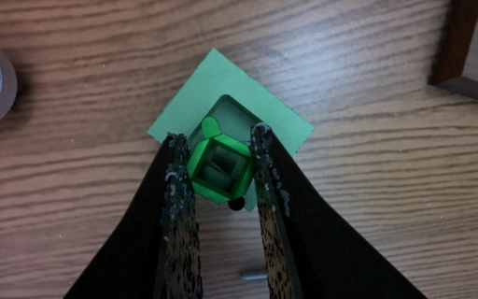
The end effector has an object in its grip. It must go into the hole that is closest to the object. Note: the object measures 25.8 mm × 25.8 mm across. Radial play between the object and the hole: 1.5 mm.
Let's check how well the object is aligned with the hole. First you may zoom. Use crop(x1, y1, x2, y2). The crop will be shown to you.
crop(80, 10, 340, 270)
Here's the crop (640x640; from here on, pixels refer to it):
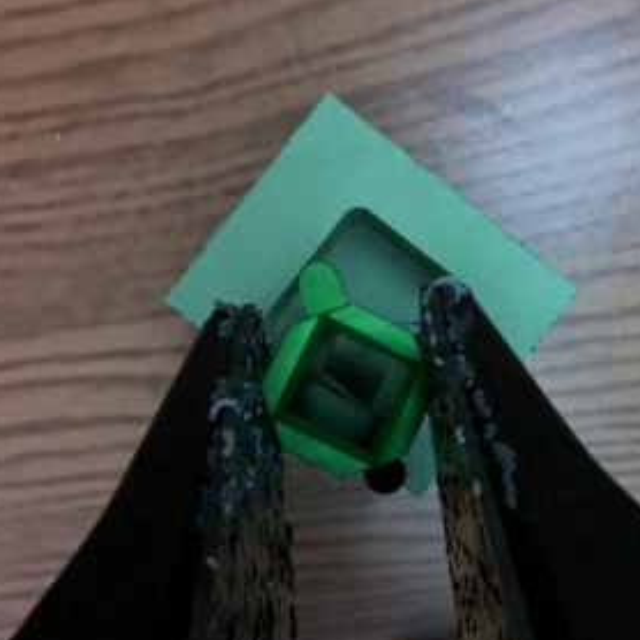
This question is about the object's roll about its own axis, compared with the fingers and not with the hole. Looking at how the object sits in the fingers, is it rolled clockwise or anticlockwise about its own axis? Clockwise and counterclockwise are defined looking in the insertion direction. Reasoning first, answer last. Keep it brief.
Across its leading end, its midline runs from (288, 336) to (421, 400)
Square in the fingers, that would run from (281, 377) to (428, 360)
So it's rolled about 32° clockwise
Answer: clockwise
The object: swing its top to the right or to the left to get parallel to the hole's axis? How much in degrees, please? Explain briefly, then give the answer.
Leading end at (355, 369)
30 mm back along its center line: (351, 380)
If it were straight, that would be at (353, 375)
The difference has a component of 2.1 px to the left
At about 7.56 px/mm, that's 2.1 / 7.56 = 0.3 mm
Its top leans asin(0.3 / 30) = 1° that way, so its leading end points to the right
Answer: right, 1°
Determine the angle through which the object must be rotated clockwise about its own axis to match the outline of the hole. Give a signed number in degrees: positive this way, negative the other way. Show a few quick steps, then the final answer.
Across its leading end, its midline runs from (288, 336) to (421, 400)
Matched to the hole, that would run from (296, 323) to (413, 413)
So it's rolled about 12° anticlockwise
Answer: 12
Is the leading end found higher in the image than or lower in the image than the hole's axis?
lower
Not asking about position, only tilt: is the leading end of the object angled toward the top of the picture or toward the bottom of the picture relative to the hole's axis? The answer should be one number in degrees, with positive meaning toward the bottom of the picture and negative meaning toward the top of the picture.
-1
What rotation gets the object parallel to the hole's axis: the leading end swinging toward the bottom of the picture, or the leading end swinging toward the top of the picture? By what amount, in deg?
down, 1°
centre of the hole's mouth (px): (370, 312)
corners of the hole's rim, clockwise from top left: (355, 199), (482, 298), (384, 426), (255, 327)
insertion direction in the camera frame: [-0.04, 0.01, 1.00]
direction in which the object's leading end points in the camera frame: [-0.03, -0.01, 1.00]
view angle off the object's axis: 3°
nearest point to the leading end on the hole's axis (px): (370, 312)
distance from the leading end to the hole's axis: 10.3 mm
